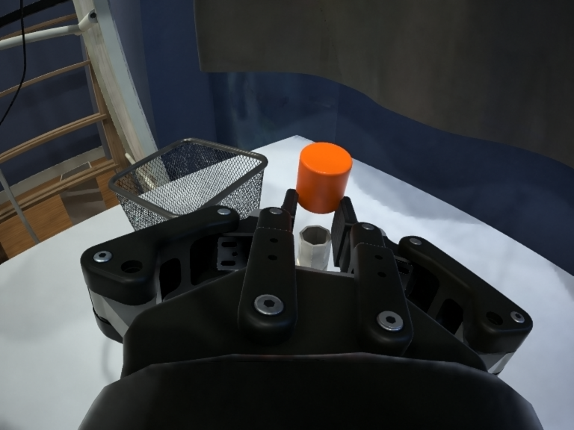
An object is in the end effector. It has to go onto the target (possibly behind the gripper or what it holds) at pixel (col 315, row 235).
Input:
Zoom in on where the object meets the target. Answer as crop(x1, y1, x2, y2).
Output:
crop(240, 140, 420, 320)
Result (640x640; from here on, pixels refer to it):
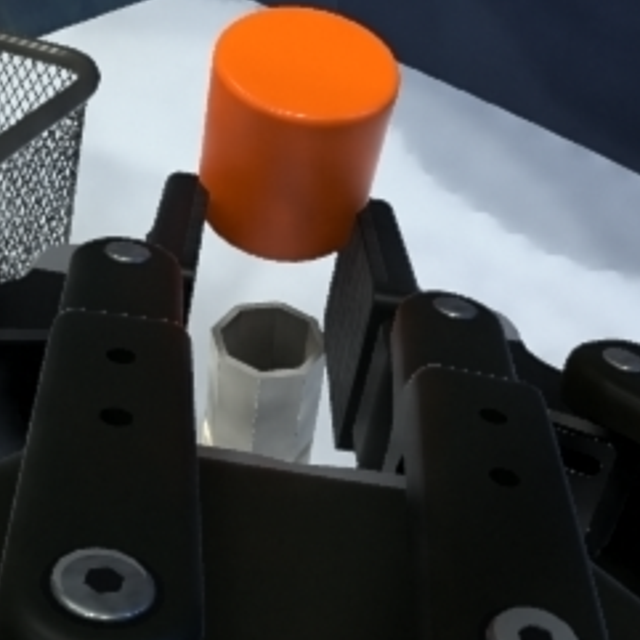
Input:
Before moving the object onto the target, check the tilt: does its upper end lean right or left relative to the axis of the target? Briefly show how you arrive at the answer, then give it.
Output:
Bottom at [279, 202]
20 mm back along its center line: [300, 96]
If it were straight, that would be at [290, 80]
The difference has a component of 11.3 px right
At about 7.51 px/mm, that's 11.3 / 7.51 = 1.5 mm
Its upper end leans asin(1.5 / 20) = 4° that way, so its bottom points left
=> Right
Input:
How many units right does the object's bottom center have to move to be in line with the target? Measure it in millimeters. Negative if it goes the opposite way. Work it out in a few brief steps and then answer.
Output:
Bottom at [279, 202], target at [270, 337]
Gap along the axis ≈ 27.4 mm
Pushed straight on, it lands at [266, 344]
Its miss has a component of 3.3 px left
Scale that way ≈ 6.2 px/mm
Offset = 3.3 / 6.2 = 0.5 mm
=> 0.5
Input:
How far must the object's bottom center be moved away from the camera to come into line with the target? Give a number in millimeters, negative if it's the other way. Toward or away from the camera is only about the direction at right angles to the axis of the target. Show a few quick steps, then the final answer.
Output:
Bottom at [279, 202], target at [270, 337]
Gap along the axis ≈ 27.4 mm
Pushed straight on, it lands at [266, 344]
Its miss has a component of 6.7 px toward the camera
Scale that way ≈ 4.11 px/mm
Offset = 6.7 / 4.11 = 1.6 mm
=> 1.6
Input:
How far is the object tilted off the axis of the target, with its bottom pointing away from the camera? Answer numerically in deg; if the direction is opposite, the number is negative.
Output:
11
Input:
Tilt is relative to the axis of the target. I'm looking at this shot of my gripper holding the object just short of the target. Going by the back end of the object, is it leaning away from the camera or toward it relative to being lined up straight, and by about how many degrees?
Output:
Toward the camera, 11°
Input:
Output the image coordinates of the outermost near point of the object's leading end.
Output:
[272, 265]
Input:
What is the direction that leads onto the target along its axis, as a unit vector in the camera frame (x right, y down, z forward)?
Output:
[-0.02, 0.79, 0.61]
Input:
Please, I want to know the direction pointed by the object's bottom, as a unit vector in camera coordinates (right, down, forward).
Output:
[-0.06, 0.66, 0.75]
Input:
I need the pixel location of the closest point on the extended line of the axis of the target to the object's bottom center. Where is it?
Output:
[284, 197]
